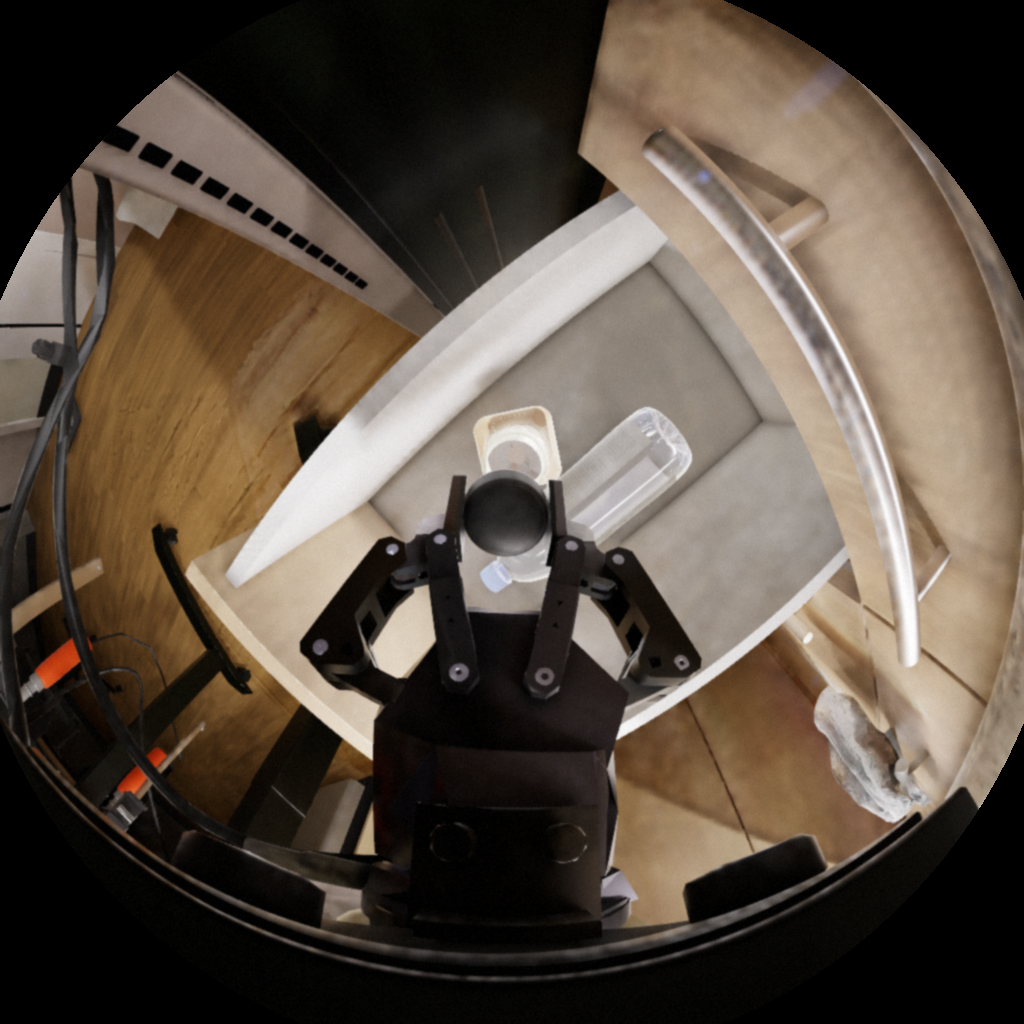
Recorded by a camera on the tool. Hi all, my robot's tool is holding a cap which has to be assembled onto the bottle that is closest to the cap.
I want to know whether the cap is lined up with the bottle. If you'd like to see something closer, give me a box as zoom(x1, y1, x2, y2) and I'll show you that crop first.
zoom(440, 420, 610, 590)
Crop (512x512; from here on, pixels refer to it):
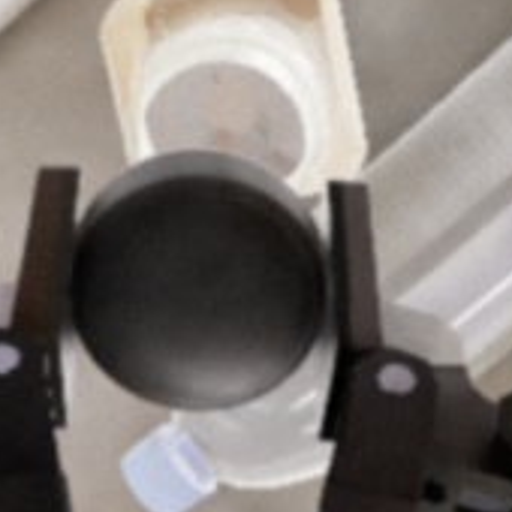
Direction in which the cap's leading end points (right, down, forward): [-0.01, -0.37, 0.93]
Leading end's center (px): (198, 264)
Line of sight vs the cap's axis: 21°
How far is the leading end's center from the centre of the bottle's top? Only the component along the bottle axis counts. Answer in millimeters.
Can't tell exactly from nearly end-on: probably 18 to 40 mm. A look from the side would settle it.
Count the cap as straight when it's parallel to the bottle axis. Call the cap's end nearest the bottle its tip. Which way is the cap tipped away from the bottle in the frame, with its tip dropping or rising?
rising
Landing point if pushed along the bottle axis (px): (207, 225)
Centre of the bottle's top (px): (221, 145)
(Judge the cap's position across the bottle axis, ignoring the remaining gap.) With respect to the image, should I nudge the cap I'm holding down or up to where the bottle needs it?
up
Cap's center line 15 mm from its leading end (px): (197, 300)
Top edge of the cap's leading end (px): (197, 144)
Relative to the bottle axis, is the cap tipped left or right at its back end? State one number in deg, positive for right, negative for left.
+3
